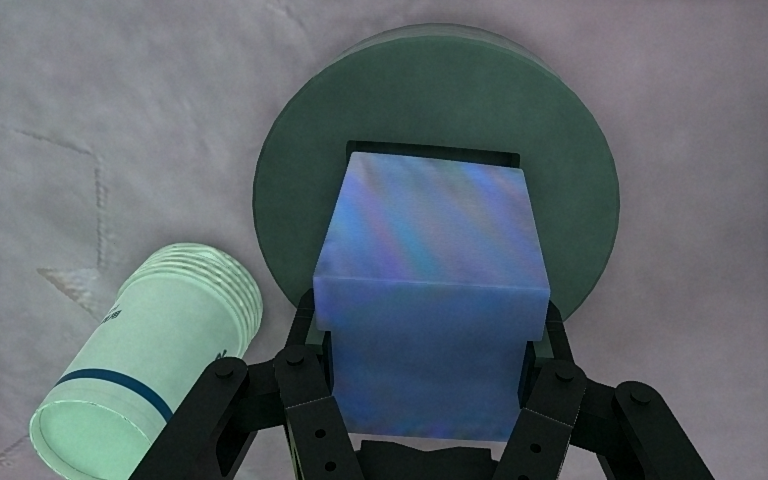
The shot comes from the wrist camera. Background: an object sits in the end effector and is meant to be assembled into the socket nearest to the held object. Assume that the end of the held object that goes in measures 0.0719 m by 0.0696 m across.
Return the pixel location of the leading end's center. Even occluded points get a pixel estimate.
[430, 234]

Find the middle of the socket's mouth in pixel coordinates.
[429, 227]

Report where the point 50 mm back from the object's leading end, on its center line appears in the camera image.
[430, 311]

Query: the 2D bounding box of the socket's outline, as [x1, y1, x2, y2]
[346, 140, 526, 305]

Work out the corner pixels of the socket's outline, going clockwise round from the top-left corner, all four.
[346, 140], [526, 149], [503, 305], [348, 293]

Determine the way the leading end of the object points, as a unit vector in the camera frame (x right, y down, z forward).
[0.08, -0.54, 0.84]

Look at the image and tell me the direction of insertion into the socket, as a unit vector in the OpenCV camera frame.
[0.10, -0.46, 0.88]

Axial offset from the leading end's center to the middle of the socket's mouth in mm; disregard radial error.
6.4 mm

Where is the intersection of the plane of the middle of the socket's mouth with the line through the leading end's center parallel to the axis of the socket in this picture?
[431, 228]

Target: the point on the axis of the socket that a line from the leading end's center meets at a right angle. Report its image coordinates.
[428, 234]

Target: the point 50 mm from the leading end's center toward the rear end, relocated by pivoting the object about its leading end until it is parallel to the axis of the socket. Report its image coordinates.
[426, 300]

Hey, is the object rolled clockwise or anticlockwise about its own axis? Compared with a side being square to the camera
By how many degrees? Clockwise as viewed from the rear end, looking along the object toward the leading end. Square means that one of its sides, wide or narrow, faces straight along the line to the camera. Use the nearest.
Clockwise, 5.1°

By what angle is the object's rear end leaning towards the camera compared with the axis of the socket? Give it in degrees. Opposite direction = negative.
-4.9

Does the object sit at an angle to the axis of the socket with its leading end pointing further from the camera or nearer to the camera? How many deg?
Nearer, 4.9°

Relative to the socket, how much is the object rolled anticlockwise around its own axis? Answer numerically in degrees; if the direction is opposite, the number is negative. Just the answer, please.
-2.2

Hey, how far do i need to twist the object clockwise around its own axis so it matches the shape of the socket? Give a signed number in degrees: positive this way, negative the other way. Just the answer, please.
-2.2

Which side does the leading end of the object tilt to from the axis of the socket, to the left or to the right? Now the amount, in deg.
Left, 1.6°

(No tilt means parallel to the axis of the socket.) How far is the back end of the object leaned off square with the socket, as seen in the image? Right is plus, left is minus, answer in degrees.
1.6°
